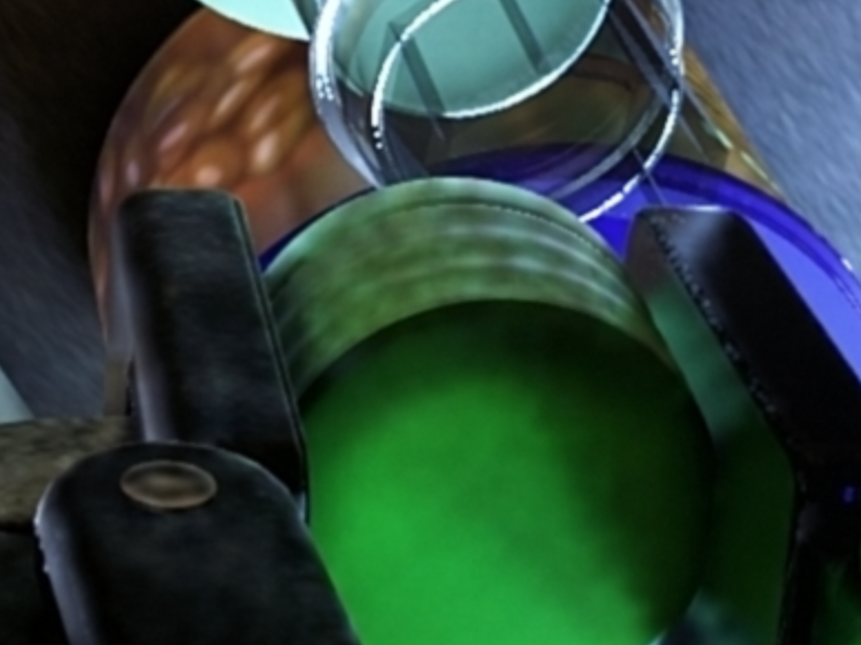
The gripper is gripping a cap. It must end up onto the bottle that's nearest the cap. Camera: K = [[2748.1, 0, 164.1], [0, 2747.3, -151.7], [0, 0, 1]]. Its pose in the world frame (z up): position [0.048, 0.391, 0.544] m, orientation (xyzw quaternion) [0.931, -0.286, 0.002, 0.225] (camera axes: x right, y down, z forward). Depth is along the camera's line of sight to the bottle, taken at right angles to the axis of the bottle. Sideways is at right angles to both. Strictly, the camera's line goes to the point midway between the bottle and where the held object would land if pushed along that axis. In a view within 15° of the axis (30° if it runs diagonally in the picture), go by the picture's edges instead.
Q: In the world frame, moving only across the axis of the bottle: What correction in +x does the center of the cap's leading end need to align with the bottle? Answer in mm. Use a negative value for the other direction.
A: +12
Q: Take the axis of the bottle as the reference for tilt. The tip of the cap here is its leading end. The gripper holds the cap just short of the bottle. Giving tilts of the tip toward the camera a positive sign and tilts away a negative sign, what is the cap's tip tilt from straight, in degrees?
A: -11.6°
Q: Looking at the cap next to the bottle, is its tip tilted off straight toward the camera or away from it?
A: Its tip is tilted off away from the camera.
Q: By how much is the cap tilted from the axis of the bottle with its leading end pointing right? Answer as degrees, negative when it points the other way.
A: 0.0
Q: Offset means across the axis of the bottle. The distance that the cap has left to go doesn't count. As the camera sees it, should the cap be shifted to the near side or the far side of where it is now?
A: the near side
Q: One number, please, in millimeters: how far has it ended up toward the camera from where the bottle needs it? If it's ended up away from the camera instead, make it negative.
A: -3 mm
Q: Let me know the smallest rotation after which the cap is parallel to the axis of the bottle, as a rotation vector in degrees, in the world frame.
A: [11, -2, 0]
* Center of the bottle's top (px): (568, 195)
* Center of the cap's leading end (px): (441, 377)
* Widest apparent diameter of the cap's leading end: 430 px
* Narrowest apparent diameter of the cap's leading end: 391 px
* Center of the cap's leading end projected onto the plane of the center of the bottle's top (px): (411, 298)
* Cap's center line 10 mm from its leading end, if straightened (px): (480, 481)
